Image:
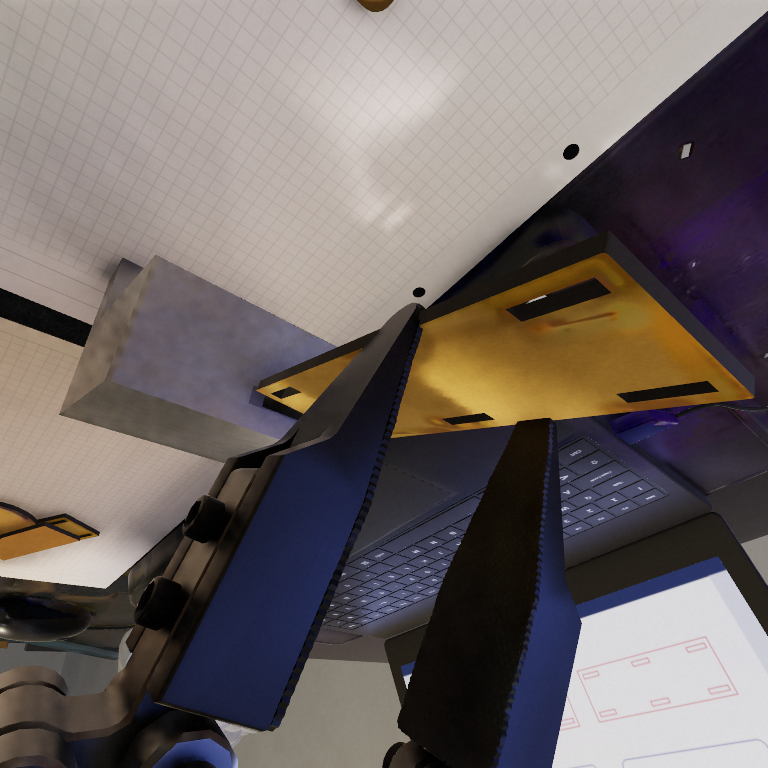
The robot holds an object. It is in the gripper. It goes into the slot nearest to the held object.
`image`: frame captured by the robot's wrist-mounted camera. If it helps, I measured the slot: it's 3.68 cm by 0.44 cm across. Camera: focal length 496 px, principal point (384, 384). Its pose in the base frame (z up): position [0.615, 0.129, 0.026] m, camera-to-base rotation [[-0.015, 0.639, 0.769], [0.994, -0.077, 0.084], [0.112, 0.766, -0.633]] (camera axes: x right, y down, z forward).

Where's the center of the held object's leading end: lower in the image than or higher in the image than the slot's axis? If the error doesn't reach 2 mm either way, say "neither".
Higher

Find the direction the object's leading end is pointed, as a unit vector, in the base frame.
[0.73, -0.50, -0.46]

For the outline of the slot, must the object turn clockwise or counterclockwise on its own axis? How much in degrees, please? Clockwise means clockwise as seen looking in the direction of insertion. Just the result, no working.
Counterclockwise, 6 degrees

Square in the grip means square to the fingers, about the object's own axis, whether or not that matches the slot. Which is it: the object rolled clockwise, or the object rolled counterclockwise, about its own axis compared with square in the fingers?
Counterclockwise

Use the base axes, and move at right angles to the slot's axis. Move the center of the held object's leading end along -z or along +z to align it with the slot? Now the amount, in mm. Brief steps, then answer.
Move down in the image ≈ 2.4 mm, along [0.59, 0.14, 0.79]
Move farther from the camera ≈ 5.0 mm, along [0.42, 0.79, -0.46]
z: 2.4 × 0.79 + 5.0 × -0.46 = -0.4 mm
Final answer: -z, 0.4 mm

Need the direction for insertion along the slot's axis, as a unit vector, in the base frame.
[0.69, -0.60, -0.41]

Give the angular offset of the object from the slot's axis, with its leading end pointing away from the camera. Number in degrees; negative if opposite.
7

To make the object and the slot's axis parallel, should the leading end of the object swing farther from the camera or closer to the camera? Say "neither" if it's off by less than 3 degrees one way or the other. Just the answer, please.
Closer

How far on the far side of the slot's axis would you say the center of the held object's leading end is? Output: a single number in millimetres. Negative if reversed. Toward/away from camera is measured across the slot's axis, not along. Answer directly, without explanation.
-5.0

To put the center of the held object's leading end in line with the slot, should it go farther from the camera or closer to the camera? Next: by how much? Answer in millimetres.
Farther, 5.0 mm

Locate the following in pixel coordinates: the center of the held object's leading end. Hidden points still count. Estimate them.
(312, 412)

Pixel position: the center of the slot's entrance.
(317, 420)

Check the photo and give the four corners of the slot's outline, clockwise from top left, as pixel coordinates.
(266, 392), (364, 431), (362, 444), (262, 406)

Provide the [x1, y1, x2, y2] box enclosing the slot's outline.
[262, 392, 364, 444]

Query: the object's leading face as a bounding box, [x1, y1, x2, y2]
[255, 380, 362, 441]

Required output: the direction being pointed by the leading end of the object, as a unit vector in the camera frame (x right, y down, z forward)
[-0.56, 0.15, 0.81]

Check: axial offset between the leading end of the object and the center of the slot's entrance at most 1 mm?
No

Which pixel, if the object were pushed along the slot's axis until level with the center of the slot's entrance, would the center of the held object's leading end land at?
(301, 415)

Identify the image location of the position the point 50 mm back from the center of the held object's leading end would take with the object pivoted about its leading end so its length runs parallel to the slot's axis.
(440, 381)

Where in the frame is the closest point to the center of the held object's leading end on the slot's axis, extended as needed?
(328, 417)

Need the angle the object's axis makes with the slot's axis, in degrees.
7 degrees
